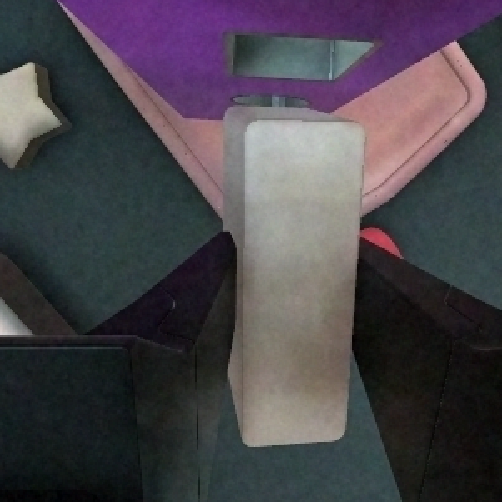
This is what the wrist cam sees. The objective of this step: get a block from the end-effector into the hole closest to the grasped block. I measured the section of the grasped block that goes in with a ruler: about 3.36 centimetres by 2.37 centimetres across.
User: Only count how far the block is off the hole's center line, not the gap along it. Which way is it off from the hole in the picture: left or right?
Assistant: Left
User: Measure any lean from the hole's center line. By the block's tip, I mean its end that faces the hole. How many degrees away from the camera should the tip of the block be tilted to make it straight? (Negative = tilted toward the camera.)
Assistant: 12°
